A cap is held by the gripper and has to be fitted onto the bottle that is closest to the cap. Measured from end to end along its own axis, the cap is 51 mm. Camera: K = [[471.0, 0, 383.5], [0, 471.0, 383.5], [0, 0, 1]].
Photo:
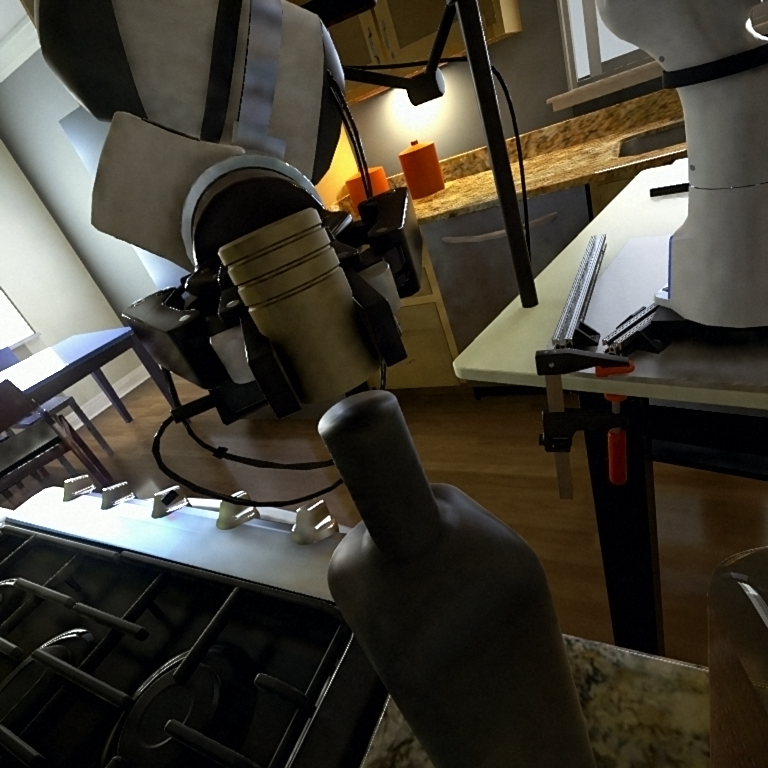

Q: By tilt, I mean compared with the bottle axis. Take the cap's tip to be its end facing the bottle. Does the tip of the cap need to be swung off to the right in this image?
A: No.
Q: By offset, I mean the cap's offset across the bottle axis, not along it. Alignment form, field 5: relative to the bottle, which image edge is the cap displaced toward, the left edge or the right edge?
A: Left edge
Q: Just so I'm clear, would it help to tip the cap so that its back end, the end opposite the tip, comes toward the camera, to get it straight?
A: Yes
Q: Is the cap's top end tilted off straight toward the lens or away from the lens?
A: Away from the lens, 8 degrees.
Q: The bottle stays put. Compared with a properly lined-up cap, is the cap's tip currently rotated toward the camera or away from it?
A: The tip is rotated 8° toward the camera.
